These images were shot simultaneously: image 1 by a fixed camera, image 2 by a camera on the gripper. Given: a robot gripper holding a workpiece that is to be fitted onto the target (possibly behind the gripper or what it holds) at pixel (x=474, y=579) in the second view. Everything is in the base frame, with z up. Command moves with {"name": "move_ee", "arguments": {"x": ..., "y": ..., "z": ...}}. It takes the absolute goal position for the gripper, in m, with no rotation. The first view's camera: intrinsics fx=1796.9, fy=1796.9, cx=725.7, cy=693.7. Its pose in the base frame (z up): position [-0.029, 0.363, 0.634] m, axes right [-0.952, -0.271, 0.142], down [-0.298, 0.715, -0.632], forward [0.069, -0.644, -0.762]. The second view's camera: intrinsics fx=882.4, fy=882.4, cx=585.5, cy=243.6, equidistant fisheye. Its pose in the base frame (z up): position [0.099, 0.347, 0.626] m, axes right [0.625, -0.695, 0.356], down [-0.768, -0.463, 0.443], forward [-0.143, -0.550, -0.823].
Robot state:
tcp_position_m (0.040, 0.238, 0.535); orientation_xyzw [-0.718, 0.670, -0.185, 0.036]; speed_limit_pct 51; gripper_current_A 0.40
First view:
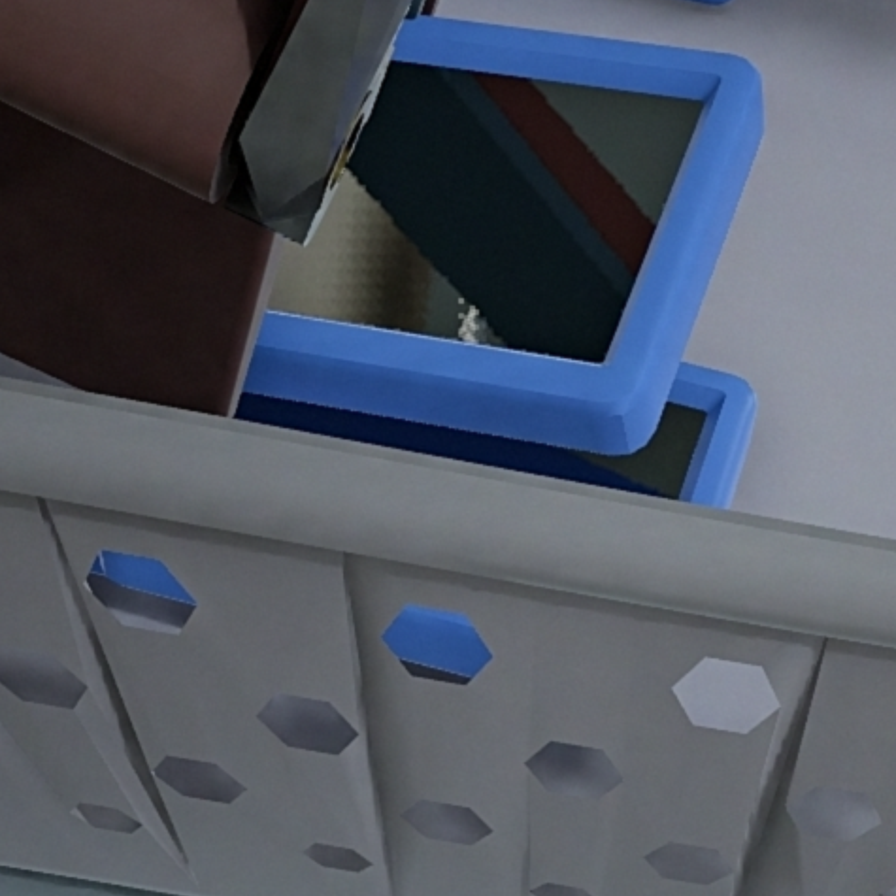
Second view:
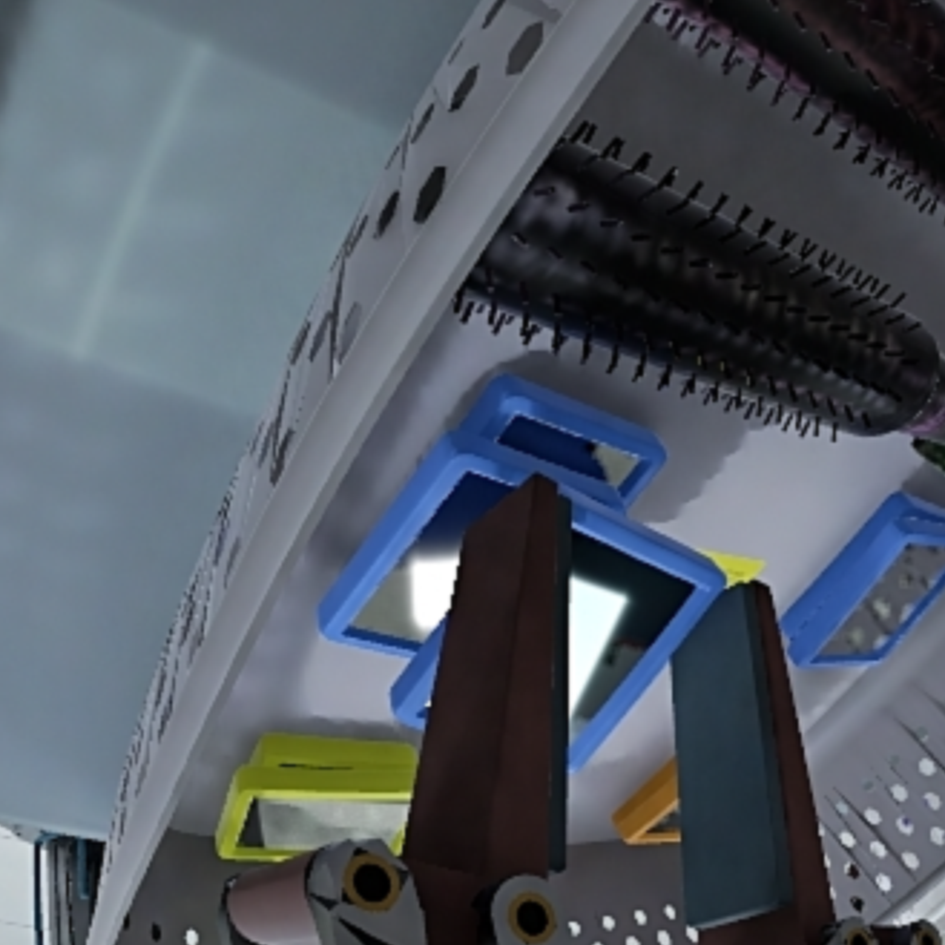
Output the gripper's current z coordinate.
0.535 m
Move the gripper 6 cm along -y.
{"name": "move_ee", "arguments": {"x": 0.040, "y": 0.178, "z": 0.535}}
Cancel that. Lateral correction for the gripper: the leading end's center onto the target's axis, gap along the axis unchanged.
{"name": "move_ee", "arguments": {"x": 0.035, "y": 0.247, "z": 0.535}}
